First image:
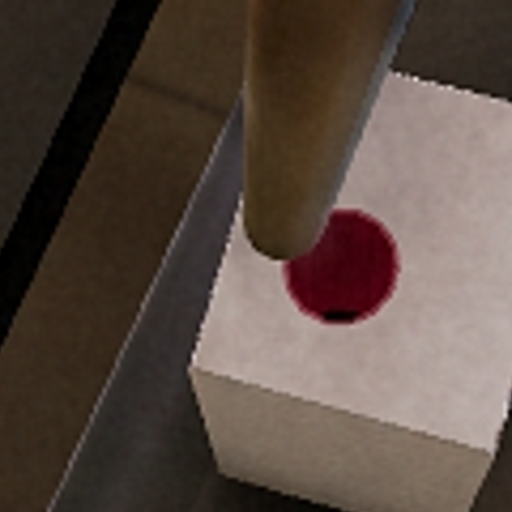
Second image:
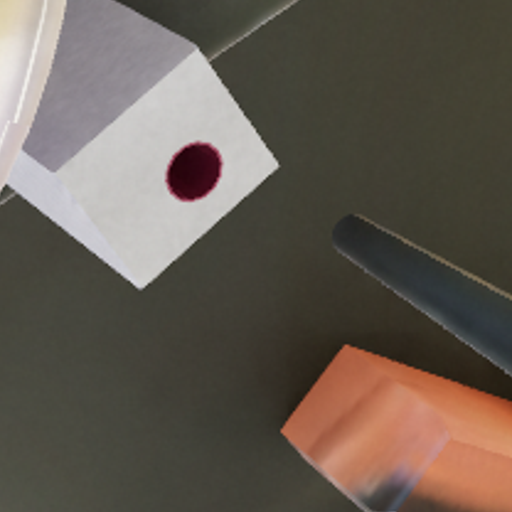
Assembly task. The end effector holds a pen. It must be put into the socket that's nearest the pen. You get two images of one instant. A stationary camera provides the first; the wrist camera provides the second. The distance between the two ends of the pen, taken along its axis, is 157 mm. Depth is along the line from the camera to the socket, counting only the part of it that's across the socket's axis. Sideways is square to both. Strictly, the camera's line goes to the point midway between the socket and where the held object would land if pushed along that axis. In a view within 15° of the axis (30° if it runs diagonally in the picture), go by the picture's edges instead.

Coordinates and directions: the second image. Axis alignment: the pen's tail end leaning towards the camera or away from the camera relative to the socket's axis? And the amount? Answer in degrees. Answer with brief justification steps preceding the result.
Leading end at (345, 230)
20 mm back along its center line: (451, 297)
If it were straight, that would be at (462, 303)
The difference has a component of 11.6 px towards the camera
At about 8.88 px/mm, that's 11.6 / 8.88 = 1.3 mm
Its tail end leans asin(1.3 / 20) = 4° that way, so its leading end points away from the camera
Answer: 4° towards
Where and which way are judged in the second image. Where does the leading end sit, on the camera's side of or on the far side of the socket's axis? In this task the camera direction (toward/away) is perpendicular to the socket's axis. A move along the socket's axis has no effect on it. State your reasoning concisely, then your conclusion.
The second image: leading end at (345, 230), socket at (194, 171)
The first image: leading end at (283, 223), socket at (341, 266)
Let g be the gap along the axis, d the offset away from the second image's camera, and s the offset downward in the second image
s ≈ -3.1 mm
In the second image it looks 15.2 mm out along the axis: 0.54 g + 0.84 d + 0.01 s = 15.2
In the first image it looks -2.7 mm across the axis (right is positive): -1.0 d - 0.07 s = -2.7
Solving: g = 23.7 mm, d = 2.9 mm
Answer: far side
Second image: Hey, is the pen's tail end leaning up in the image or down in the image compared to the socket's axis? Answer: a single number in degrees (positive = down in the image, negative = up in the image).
0
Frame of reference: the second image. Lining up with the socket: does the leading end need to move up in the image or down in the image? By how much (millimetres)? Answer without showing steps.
3.1 mm down
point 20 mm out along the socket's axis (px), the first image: (343, 175)
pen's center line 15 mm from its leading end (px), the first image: (301, 134)
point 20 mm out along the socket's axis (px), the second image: (288, 233)
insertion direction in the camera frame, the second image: [-0.45, -0.24, 0.86]
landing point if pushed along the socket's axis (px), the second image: (230, 159)
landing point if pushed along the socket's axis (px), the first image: (290, 323)
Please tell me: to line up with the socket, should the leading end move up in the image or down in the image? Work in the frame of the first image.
up
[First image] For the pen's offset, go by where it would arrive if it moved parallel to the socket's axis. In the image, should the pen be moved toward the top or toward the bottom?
Top
